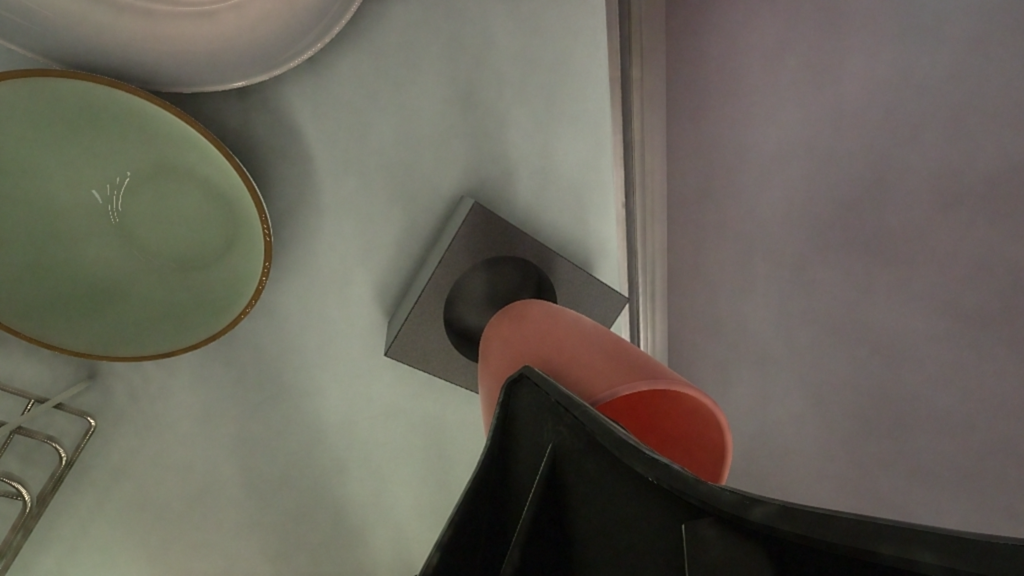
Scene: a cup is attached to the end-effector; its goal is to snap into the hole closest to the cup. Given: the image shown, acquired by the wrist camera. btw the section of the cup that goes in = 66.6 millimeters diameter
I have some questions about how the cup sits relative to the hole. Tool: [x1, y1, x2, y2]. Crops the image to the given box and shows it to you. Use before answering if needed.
[370, 180, 630, 440]
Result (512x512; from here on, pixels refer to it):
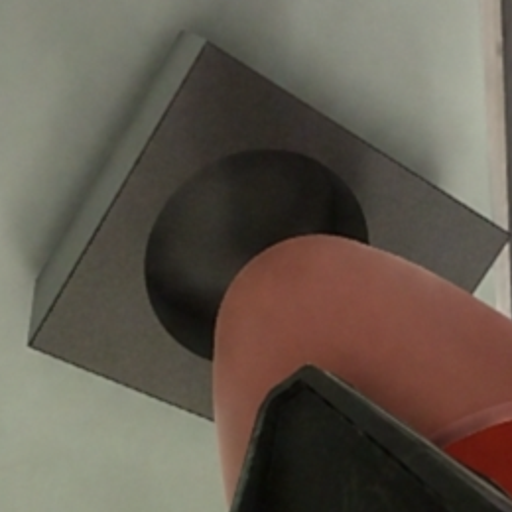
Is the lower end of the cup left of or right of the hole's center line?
right
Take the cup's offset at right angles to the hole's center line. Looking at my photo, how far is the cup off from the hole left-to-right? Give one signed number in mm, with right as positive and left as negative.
+8.4 mm
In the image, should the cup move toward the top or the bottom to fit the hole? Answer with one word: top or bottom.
top
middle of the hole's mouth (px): (261,262)
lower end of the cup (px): (306,320)
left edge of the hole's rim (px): (143,274)
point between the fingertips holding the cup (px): (352,380)
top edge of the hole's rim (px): (260,149)
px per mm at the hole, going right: 3.2
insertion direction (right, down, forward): [-0.26, -0.29, 0.92]
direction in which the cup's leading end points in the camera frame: [-0.26, -0.30, 0.92]
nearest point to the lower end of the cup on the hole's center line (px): (278,288)
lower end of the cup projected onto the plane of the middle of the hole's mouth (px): (287,292)
